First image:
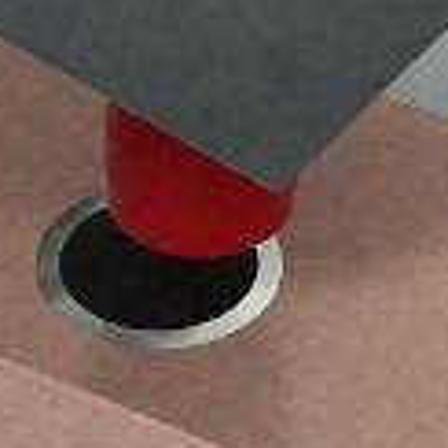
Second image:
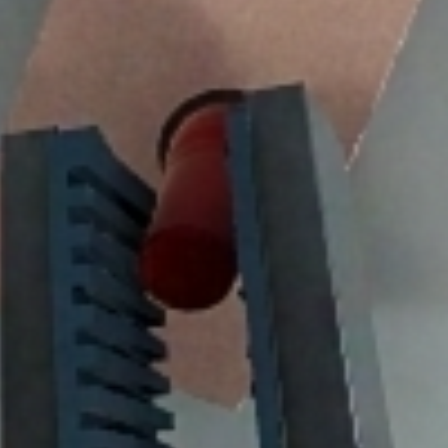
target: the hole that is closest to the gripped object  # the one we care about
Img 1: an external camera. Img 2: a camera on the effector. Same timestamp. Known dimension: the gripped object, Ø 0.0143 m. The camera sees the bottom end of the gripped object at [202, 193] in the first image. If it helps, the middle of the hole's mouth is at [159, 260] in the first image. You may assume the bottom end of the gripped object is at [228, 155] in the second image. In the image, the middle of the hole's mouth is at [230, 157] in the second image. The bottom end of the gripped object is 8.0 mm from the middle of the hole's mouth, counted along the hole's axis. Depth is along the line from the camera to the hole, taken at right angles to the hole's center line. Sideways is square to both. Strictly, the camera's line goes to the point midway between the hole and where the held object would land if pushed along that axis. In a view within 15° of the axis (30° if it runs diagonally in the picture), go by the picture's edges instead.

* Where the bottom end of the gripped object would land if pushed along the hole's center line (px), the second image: [238, 133]
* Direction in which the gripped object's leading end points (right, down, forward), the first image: [-0.05, 0.73, 0.68]
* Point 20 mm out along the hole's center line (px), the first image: [157, 44]
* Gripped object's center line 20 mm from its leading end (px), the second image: [204, 222]
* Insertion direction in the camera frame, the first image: [-0.07, 0.74, 0.66]
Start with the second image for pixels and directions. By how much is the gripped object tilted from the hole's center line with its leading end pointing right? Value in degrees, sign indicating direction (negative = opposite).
-1.4
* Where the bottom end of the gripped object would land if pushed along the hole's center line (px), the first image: [201, 273]
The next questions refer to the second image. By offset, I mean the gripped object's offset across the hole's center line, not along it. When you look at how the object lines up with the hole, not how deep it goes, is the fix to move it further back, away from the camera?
Yes
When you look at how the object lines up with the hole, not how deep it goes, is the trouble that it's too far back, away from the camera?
No
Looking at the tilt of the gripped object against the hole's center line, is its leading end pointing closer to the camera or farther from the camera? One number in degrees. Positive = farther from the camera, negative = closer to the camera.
-0.3
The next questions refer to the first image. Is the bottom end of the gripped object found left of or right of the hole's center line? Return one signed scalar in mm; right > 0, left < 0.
3.2
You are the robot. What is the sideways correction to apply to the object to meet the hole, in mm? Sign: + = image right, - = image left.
-3.2 mm
